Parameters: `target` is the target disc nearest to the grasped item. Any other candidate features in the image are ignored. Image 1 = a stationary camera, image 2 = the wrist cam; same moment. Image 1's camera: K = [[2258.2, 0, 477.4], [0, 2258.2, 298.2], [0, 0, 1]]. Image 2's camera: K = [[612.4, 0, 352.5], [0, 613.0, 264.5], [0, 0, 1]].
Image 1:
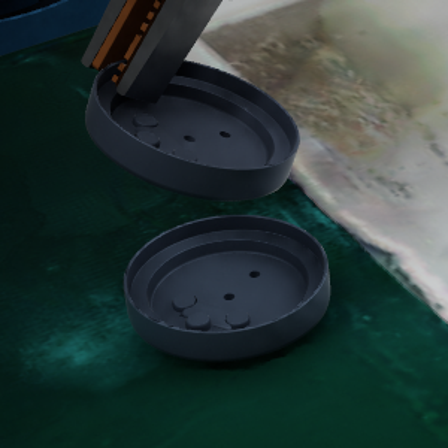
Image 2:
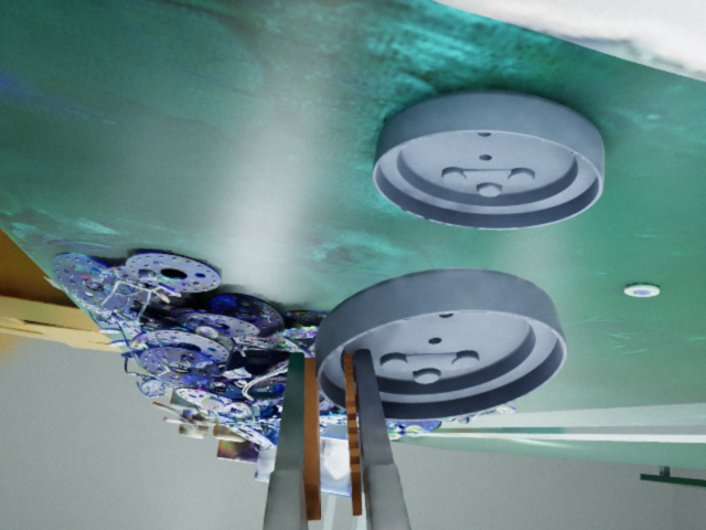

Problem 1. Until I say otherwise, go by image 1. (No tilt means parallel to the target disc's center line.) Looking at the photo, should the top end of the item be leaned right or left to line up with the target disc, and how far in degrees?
Left, 22°
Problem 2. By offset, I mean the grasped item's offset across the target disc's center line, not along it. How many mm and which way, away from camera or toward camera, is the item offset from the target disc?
6.8 mm away from the camera.
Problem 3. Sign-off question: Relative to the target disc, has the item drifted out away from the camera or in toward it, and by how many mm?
Out away from the camera, 6.8 mm
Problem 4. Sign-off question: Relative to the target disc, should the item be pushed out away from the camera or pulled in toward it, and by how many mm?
In toward the camera, 6.8 mm
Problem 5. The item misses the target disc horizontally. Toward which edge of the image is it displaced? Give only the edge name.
left
